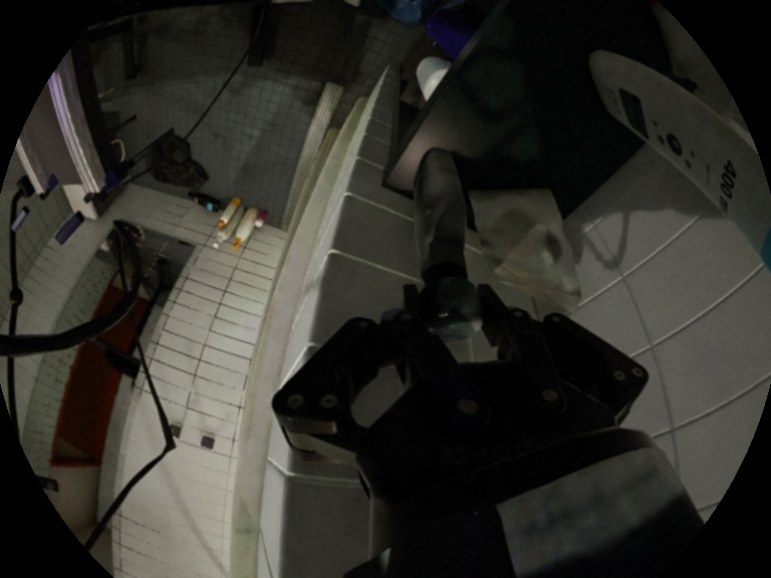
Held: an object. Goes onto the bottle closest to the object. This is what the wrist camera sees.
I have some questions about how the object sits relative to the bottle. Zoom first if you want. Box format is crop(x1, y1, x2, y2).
crop(370, 230, 520, 380)
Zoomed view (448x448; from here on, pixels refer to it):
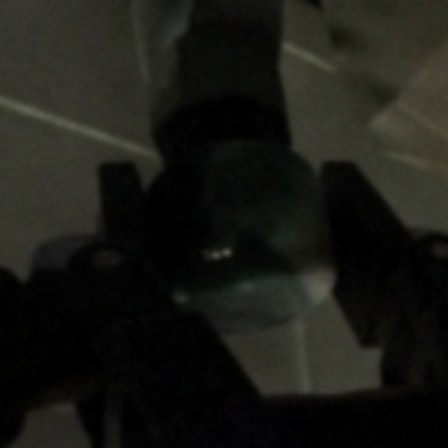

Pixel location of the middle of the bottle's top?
(224, 140)

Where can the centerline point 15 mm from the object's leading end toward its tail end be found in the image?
(240, 257)

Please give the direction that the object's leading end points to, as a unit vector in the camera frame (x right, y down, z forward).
[0.00, -0.80, 0.60]

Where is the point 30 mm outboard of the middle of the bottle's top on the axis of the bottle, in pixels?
(236, 260)

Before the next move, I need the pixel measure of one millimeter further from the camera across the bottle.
2.9

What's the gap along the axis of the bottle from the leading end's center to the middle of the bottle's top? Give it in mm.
17 mm

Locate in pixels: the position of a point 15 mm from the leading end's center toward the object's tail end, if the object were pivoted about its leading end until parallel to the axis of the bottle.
(236, 257)

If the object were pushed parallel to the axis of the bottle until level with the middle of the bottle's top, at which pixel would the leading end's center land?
(223, 128)

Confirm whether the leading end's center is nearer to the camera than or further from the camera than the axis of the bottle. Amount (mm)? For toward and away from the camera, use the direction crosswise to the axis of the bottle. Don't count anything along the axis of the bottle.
4 mm nearer
